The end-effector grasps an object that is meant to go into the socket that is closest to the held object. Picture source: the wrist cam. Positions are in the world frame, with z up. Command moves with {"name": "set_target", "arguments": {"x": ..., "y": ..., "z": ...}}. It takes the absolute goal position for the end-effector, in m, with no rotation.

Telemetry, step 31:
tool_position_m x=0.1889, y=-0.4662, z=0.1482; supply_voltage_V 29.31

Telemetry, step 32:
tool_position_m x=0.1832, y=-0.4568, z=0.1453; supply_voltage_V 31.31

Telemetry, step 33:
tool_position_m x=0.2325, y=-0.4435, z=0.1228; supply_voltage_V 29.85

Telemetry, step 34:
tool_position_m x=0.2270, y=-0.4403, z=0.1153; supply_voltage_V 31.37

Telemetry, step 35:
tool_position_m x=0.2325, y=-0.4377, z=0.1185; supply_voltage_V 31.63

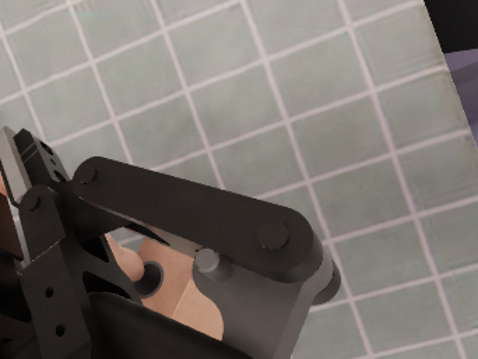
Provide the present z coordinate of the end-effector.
0.1185 m
